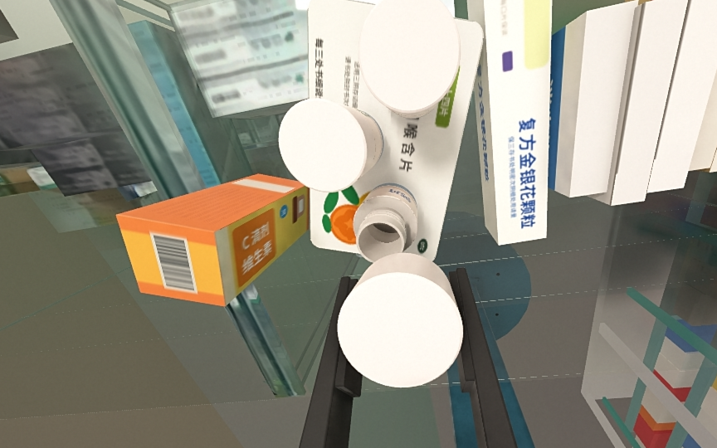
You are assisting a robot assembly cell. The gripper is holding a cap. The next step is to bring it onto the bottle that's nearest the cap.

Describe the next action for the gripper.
Tilt the cap's rear end 3.4° right and 13.0° to the far side, pivoting on its leading end. Move the cap 16 mm left and 6 mm to the near side. Then push it straight on.
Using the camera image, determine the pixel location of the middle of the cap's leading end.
(404, 299)
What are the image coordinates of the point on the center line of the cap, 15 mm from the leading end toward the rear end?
(401, 316)
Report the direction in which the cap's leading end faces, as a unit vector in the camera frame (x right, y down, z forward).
[0.05, -0.19, 0.98]
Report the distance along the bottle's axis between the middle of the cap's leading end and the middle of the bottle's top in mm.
36 mm
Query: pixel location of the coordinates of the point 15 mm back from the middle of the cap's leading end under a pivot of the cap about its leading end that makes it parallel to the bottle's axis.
(402, 324)
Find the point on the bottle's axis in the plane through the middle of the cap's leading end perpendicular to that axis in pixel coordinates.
(368, 279)
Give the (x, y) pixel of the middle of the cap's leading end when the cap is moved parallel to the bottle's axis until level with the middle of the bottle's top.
(407, 258)
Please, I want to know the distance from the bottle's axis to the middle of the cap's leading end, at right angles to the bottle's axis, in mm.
17 mm
